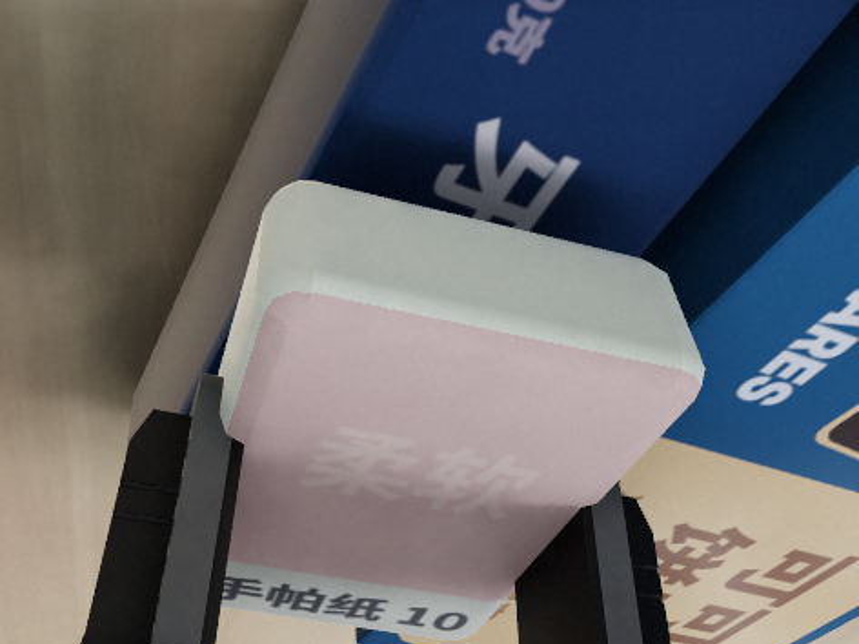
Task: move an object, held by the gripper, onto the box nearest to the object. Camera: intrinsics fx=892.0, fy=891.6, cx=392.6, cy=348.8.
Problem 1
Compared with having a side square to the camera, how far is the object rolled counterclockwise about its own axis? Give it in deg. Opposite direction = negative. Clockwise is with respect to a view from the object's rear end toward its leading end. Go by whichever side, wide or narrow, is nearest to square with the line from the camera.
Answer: -20

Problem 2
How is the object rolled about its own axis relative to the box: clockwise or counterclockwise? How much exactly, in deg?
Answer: 5 deg counterclockwise

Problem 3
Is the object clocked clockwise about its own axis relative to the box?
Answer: No

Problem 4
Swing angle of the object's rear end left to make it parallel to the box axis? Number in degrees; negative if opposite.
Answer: -1

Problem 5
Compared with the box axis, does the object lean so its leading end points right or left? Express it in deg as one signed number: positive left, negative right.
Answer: -1

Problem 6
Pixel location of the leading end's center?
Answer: (391, 390)

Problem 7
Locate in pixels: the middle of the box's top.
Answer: (387, 347)

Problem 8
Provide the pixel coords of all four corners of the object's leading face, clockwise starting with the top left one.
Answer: (287, 153), (668, 260), (456, 537), (182, 488)

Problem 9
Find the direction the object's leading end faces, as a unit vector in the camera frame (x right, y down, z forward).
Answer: [-0.01, -0.73, 0.68]

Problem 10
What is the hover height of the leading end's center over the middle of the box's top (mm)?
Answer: 9

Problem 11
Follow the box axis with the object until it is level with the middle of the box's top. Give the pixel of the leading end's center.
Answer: (390, 346)

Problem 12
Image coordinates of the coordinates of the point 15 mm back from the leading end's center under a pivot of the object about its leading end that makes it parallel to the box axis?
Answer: (394, 470)
